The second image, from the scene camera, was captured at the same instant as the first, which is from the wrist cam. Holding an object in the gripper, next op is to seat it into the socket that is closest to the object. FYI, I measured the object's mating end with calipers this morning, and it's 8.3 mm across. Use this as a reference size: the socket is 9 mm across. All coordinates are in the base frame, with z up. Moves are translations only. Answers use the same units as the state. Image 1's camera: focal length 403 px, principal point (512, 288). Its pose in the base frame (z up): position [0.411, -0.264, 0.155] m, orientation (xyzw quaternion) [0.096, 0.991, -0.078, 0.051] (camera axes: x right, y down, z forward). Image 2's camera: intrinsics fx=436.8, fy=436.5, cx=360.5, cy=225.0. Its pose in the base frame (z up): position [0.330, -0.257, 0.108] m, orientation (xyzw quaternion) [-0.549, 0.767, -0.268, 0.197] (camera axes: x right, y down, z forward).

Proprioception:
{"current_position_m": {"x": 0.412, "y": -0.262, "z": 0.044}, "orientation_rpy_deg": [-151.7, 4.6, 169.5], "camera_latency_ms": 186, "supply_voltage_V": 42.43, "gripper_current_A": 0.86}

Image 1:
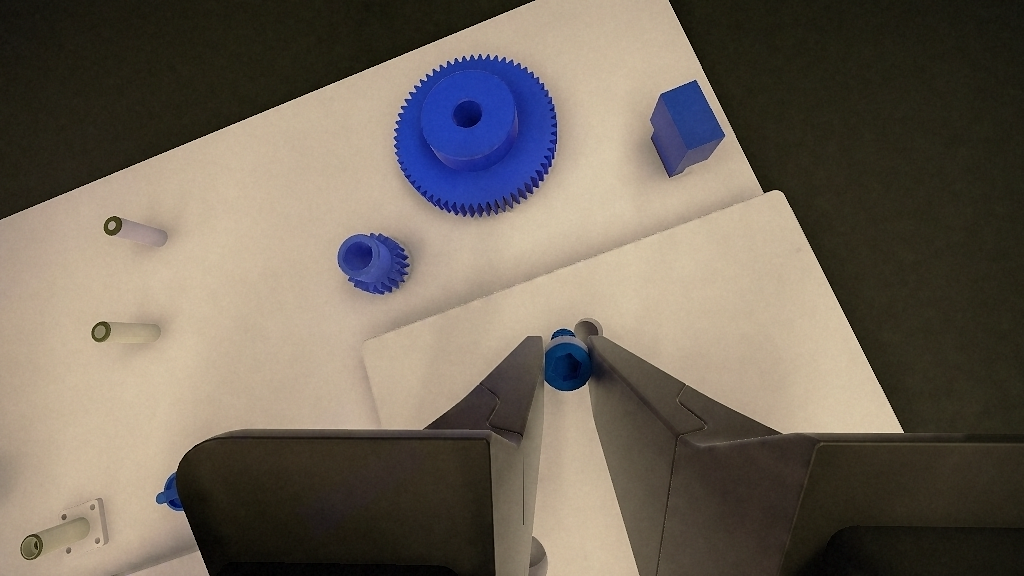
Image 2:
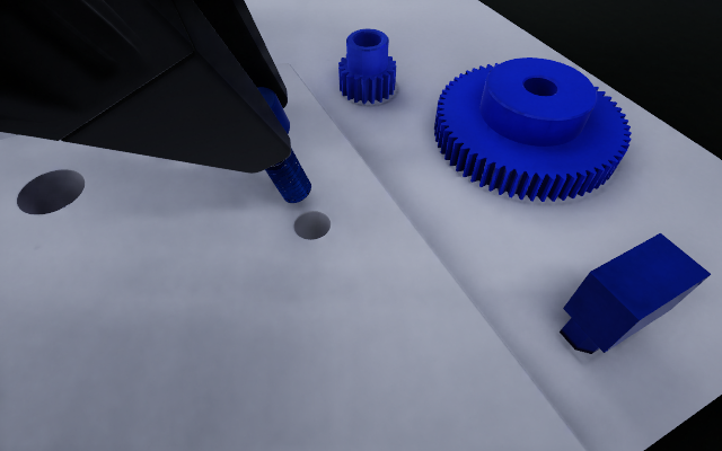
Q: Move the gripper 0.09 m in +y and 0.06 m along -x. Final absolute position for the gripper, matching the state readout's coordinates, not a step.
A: {"x": 0.352, "y": -0.172, "z": 0.044}
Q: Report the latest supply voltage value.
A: 42.43 V
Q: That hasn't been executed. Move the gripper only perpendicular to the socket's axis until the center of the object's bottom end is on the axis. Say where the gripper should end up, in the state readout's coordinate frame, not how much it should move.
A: {"x": 0.403, "y": -0.263, "z": 0.044}
